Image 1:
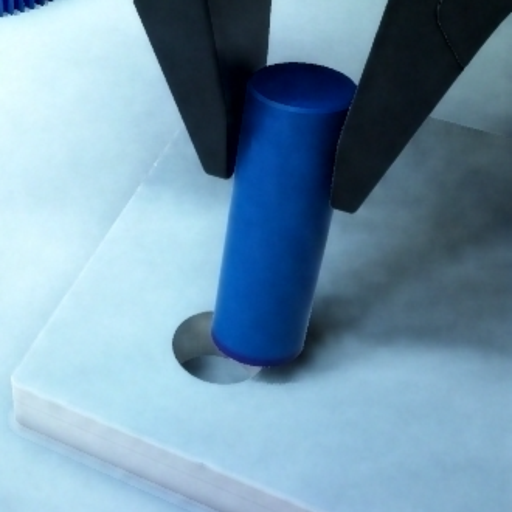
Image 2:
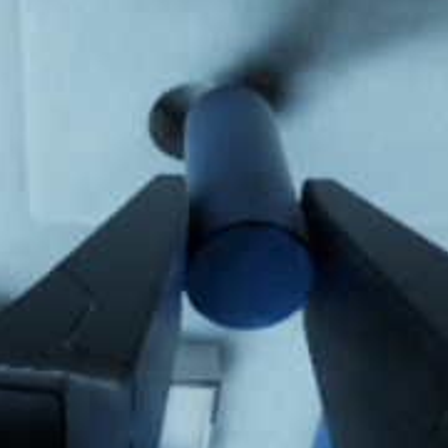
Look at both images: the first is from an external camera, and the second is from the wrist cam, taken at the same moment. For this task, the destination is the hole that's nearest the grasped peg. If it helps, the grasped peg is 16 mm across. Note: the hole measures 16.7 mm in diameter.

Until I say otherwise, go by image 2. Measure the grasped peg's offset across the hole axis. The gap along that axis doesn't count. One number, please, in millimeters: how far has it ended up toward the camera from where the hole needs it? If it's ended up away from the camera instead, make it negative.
+1 mm
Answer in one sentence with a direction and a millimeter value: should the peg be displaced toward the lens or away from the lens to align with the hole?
It should be displaced 1 mm away from the lens.
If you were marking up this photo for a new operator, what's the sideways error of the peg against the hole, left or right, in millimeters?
Right, 6 mm
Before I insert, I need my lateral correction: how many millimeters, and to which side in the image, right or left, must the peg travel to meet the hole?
6 mm, left
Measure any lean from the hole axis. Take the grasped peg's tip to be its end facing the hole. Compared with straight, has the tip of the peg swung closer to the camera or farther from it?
farther
